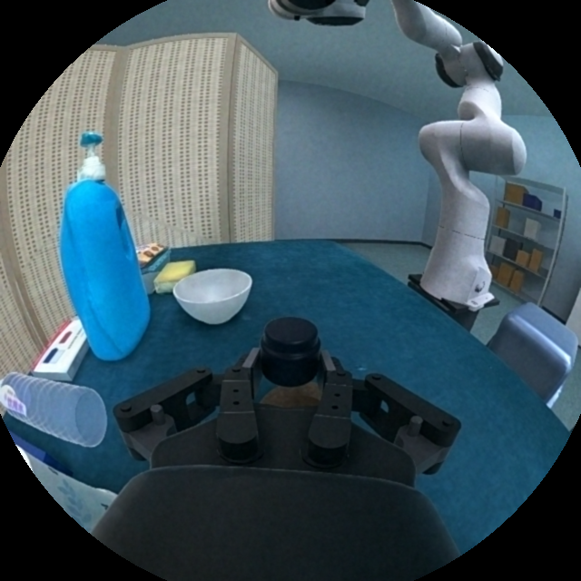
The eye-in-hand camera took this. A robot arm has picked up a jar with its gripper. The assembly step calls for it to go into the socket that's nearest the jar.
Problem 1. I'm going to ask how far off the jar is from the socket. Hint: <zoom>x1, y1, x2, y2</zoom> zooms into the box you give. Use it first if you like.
<zoom>160, 250, 370, 460</zoom>
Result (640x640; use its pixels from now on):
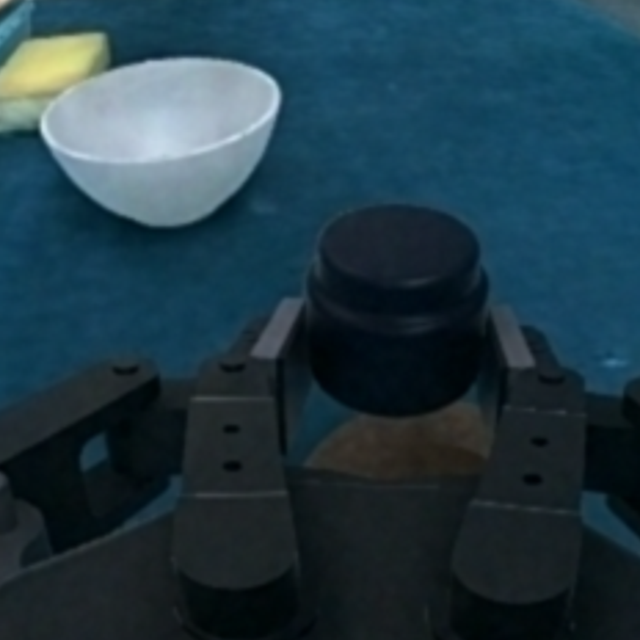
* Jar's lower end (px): [394, 363]
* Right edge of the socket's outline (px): [520, 509]
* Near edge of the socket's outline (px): [434, 578]
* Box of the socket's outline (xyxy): [355, 444, 519, 578]
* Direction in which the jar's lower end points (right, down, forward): [-0.03, 0.94, 0.33]
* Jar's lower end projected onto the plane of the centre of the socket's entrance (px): [392, 444]
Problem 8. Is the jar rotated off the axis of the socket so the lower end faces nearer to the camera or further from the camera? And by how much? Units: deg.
Nearer, 7 degrees
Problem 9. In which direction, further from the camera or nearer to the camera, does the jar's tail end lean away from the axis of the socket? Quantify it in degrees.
Further, 7 degrees
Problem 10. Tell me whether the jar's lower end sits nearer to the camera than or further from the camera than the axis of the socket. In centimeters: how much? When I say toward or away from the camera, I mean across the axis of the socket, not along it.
Further, 1.93 cm
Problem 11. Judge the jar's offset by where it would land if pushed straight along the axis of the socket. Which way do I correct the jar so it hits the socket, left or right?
right
